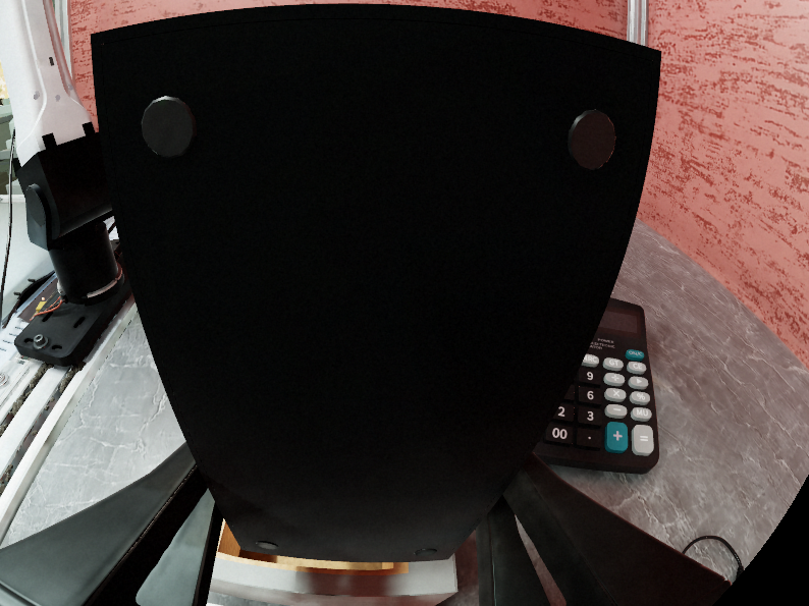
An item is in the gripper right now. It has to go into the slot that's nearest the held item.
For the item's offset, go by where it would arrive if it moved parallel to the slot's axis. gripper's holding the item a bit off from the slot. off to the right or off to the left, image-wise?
to the right
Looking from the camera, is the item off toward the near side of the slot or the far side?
Near side
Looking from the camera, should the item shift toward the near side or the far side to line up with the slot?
Far side
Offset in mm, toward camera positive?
6 mm
